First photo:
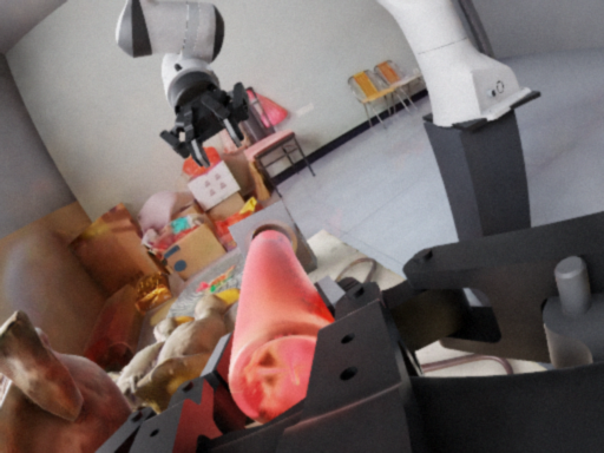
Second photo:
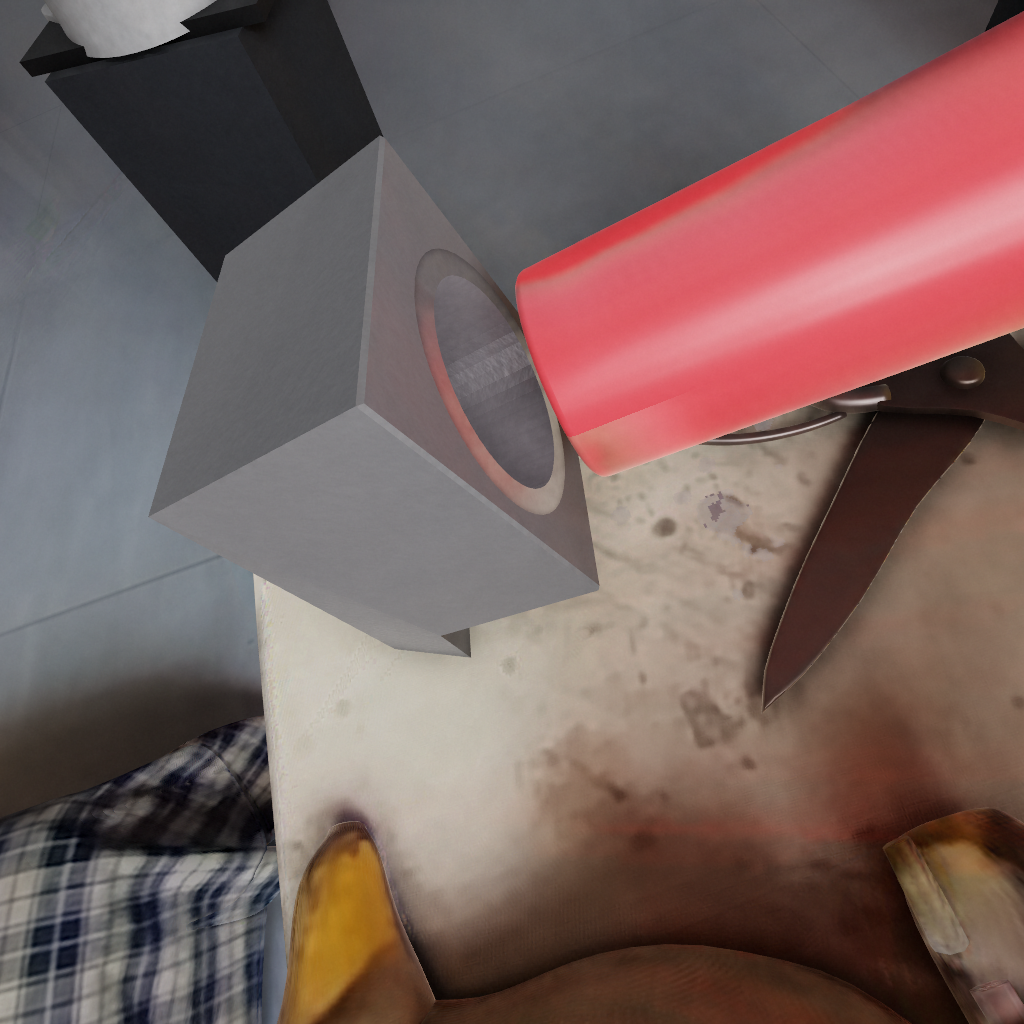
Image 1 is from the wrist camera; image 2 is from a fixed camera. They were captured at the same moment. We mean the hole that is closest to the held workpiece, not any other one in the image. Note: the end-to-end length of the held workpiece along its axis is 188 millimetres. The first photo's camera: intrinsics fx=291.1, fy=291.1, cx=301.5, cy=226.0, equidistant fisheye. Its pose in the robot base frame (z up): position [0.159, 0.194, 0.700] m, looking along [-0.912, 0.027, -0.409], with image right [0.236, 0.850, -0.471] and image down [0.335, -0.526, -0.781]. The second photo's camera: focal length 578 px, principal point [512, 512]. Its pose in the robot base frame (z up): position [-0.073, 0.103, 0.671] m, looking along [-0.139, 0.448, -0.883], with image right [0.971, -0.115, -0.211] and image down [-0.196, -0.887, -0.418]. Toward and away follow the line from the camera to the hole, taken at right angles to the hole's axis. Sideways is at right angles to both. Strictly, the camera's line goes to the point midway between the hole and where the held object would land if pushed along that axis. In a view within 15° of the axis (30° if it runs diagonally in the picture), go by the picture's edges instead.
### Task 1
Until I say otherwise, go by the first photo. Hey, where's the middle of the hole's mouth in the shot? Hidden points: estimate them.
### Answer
[270, 244]

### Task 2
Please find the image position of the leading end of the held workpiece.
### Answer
[270, 250]

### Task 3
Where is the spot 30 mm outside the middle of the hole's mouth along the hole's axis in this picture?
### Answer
[269, 249]

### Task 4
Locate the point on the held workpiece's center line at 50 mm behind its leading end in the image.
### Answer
[273, 263]

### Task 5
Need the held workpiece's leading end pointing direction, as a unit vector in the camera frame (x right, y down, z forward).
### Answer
[-0.14, -0.10, 0.99]

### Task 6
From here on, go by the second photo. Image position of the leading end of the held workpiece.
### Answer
[563, 378]

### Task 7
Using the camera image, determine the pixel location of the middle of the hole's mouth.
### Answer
[502, 382]

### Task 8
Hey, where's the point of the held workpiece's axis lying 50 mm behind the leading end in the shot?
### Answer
[885, 232]

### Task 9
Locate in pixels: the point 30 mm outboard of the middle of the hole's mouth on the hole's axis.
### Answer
[668, 301]

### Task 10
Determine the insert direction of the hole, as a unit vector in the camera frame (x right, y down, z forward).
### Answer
[-0.85, 0.32, 0.41]

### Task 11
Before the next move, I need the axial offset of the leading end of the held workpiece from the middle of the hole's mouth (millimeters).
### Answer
9.8 mm

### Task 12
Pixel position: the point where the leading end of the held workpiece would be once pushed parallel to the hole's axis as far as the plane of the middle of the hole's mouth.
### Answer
[514, 400]

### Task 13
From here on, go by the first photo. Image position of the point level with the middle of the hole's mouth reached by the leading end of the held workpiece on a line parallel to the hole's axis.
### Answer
[271, 249]

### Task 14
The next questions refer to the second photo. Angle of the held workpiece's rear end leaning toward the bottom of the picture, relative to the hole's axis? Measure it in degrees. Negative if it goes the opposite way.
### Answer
+1

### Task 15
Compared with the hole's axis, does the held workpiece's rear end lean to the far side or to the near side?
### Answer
Far side

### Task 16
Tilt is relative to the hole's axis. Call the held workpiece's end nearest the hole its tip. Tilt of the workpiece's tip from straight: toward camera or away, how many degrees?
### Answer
Toward, 4°
